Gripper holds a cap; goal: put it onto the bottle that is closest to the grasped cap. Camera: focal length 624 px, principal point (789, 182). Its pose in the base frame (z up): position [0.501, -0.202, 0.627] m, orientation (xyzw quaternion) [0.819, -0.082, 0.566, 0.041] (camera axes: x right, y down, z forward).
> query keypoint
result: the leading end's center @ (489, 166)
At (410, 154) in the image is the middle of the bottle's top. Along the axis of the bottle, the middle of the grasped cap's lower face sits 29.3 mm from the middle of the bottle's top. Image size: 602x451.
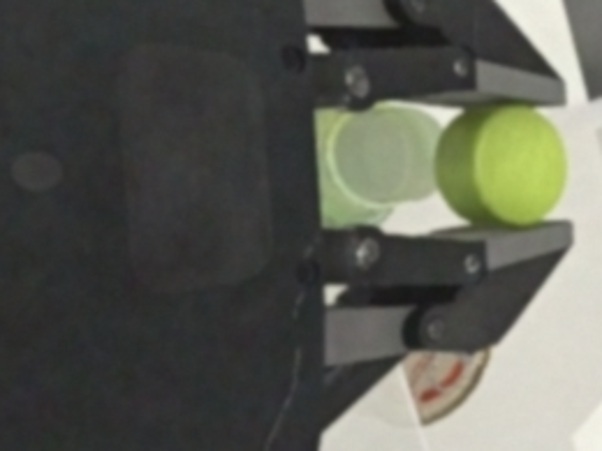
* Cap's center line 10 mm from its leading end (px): (519, 165)
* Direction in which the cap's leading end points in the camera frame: [-0.91, 0.02, 0.40]
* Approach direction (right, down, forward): [-0.93, 0.03, 0.36]
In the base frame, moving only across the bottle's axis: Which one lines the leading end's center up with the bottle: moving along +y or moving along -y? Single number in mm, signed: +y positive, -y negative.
4
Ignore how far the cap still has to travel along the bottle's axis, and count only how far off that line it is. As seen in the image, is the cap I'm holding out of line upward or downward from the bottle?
downward
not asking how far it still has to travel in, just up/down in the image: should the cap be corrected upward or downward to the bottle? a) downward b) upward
b
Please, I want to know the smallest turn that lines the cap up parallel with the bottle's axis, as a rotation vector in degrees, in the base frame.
[0, 3, 0]
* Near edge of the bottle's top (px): (362, 155)
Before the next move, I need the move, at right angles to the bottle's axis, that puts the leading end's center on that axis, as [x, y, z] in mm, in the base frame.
[2.4, 4.0, 0.0]
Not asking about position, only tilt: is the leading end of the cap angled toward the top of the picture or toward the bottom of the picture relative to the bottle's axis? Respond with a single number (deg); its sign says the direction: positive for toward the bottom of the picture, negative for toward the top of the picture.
0
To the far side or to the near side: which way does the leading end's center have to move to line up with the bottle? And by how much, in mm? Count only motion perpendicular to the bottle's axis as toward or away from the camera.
2 mm to the far side
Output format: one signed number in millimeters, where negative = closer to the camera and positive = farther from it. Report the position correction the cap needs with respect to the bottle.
2
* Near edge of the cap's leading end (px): (433, 170)
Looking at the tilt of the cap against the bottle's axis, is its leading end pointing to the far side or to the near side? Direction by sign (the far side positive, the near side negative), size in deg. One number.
3
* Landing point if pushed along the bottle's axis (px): (405, 170)
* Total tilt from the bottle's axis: 3°
